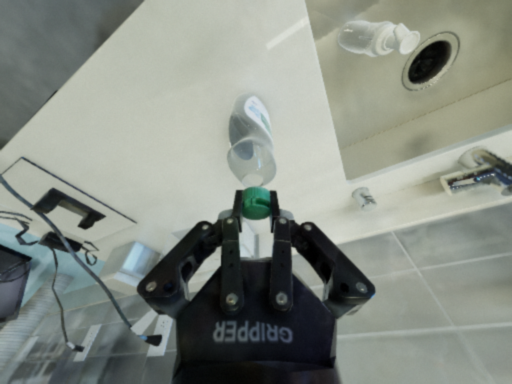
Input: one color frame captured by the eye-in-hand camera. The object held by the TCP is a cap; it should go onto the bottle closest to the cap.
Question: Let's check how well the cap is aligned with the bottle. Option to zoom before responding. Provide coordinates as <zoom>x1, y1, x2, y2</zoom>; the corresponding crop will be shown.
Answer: <zoom>210, 140, 310, 240</zoom>
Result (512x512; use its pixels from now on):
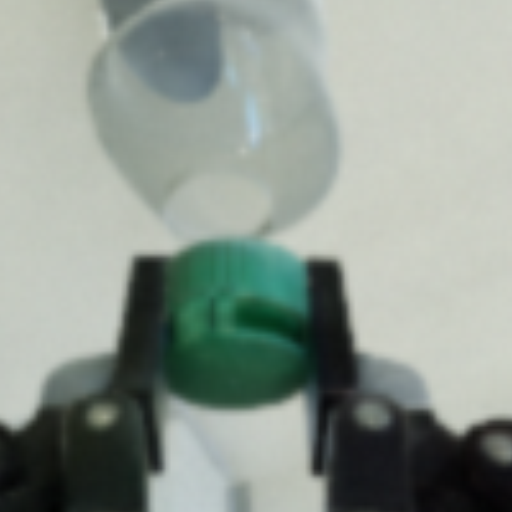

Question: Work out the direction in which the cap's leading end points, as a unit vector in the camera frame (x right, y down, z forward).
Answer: [0.00, -0.82, 0.57]

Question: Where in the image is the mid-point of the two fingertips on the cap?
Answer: (234, 294)

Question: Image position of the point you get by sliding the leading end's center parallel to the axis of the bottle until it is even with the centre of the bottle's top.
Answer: (232, 195)

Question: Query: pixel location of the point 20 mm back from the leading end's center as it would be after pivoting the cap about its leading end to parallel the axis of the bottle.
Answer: (236, 362)

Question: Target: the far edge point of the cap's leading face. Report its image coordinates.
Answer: (235, 322)

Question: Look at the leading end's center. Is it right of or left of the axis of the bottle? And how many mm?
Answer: right, 3.2 mm

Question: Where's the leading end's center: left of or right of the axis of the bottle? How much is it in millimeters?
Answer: right, 3.2 mm

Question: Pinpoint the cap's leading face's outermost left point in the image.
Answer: (158, 282)

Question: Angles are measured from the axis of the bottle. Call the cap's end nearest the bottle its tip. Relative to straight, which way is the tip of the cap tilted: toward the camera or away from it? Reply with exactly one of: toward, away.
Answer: toward

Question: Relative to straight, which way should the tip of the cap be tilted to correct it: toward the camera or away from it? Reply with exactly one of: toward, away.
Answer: away

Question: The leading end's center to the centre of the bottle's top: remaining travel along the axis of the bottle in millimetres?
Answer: 26.3 mm

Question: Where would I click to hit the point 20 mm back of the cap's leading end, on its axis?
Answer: (234, 374)

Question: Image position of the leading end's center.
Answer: (234, 282)

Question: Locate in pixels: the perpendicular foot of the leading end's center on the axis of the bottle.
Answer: (218, 290)
